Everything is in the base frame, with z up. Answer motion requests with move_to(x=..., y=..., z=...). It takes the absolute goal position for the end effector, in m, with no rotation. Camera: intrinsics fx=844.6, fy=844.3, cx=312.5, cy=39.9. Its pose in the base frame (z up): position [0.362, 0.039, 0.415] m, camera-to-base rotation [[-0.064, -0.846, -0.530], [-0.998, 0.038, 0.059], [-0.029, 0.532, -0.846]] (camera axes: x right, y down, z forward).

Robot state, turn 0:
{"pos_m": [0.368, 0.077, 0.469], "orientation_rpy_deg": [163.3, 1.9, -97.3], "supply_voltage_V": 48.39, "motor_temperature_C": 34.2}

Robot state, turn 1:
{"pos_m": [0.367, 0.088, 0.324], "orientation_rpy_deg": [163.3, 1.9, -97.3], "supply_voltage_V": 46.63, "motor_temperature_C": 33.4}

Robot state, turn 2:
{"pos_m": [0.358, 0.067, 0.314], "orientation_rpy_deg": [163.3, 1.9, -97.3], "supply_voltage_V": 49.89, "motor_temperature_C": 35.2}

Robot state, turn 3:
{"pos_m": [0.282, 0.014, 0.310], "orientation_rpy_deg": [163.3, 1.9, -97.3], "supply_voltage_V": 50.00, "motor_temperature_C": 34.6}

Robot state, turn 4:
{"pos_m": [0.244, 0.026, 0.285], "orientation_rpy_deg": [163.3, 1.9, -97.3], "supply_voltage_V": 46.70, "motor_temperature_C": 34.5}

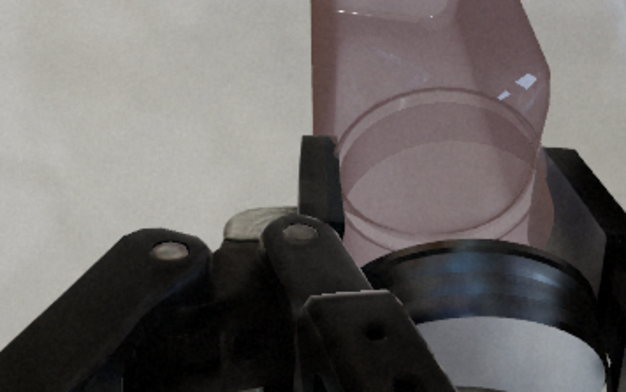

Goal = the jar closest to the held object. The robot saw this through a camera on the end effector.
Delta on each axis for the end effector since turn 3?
[-0.038, 0.012, -0.025]
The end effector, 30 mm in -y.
move_to(x=0.244, y=-0.004, z=0.285)
